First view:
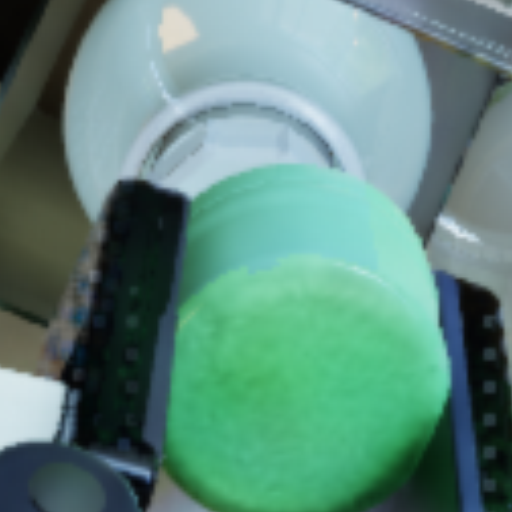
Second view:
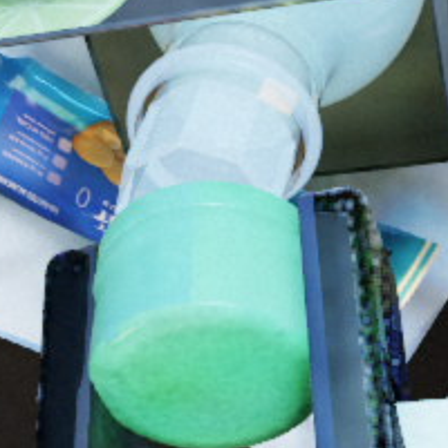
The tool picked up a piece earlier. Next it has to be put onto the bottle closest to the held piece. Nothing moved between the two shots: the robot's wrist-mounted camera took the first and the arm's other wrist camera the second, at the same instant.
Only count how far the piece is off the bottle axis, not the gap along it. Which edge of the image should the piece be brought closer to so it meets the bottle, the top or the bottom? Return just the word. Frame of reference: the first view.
top
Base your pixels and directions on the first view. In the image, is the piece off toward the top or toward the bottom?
Bottom
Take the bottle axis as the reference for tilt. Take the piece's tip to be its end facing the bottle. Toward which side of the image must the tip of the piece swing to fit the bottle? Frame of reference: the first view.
Right
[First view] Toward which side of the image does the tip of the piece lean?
Left
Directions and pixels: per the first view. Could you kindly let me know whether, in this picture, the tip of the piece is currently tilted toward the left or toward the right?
The tip is tilted toward the left.
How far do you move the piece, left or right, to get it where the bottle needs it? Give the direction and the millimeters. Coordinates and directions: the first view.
5 mm left
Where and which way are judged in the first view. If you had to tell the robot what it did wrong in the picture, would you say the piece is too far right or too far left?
I'd say it's too far right.
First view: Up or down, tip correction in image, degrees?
Down 11.9°
